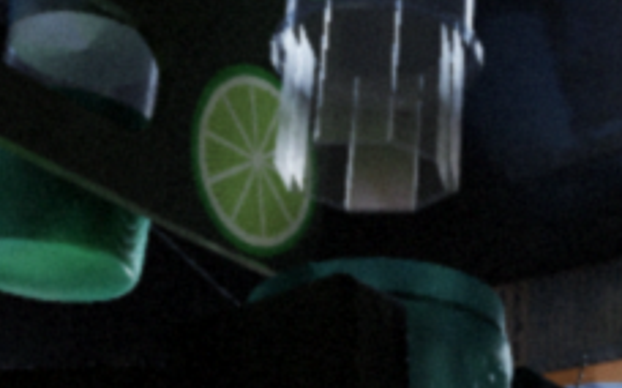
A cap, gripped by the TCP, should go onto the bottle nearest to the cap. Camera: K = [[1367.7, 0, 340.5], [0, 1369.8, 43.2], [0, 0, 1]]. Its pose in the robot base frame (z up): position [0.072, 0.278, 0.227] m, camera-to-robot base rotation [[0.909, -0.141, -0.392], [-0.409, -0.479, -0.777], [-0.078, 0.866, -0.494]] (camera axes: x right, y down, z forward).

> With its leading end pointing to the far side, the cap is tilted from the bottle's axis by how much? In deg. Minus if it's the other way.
+3
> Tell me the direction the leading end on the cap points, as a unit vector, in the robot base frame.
[-0.07, -0.03, -1.00]
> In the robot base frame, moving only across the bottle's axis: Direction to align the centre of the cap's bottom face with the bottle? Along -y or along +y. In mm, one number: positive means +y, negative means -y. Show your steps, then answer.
Move right ≈ -1.8 mm, along [0.91, -0.42, 0.00]
Move to the far side ≈ 10.0 mm, along [-0.42, -0.91, 0.00]
y: -1.8 × -0.42 + 10.0 × -0.91 = -8.3 mm
Answer: -8.3
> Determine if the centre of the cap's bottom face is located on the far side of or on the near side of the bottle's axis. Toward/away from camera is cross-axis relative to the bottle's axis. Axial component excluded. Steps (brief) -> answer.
Leading end at (374, 309), bottle at (366, 177)
Gap along the axis ≈ 18.5 mm
Pushed straight on, it lands at (386, 139)
Its miss has a component of 39.3 px to the near side
Scale that way ≈ 3.95 px/mm
Offset = 39.3 / 3.95 = 9.9 mm
Answer: near side
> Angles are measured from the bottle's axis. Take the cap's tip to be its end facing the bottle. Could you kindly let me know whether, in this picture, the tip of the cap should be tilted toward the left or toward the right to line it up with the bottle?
The tip should be tilted toward the right.
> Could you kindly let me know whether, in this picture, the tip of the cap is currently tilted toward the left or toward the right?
The tip is tilted toward the left.
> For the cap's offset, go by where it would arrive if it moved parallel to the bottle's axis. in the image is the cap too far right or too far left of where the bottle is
too far right
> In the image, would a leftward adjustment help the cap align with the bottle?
Yes
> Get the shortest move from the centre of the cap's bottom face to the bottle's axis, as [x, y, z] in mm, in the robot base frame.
[-5.8, -8.3, 0.0]
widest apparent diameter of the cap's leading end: 256 px
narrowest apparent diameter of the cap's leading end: 99 px
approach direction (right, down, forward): [0.08, -0.87, 0.49]
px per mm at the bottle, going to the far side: 3.7
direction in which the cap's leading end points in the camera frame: [0.02, -0.84, 0.55]
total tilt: 5°
